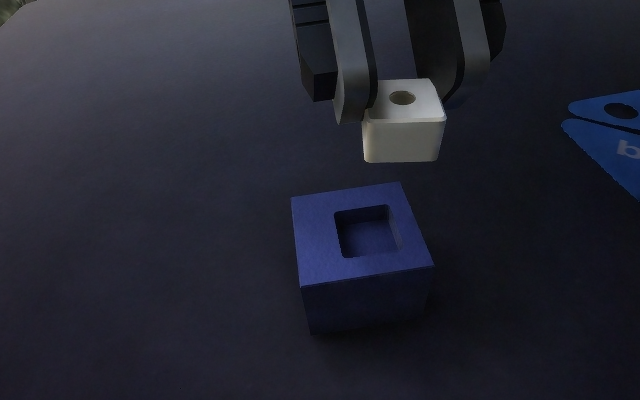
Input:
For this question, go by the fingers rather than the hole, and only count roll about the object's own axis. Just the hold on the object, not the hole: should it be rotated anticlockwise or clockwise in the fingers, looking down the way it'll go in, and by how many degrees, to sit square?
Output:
Anticlockwise, 9°

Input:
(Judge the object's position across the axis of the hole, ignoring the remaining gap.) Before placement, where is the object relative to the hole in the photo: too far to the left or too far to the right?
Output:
It's too far to the right.

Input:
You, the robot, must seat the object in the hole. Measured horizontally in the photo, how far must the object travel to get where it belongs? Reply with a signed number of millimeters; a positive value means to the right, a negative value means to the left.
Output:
-6 mm

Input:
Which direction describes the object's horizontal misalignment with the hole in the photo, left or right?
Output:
Right

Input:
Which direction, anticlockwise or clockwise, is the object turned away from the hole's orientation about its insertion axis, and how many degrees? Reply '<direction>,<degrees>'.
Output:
clockwise,9

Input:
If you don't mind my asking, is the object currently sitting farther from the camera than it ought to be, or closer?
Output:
farther

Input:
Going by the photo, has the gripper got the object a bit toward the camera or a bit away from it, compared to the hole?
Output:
A bit away from the camera, 6 mm.

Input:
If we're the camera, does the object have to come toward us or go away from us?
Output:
toward us
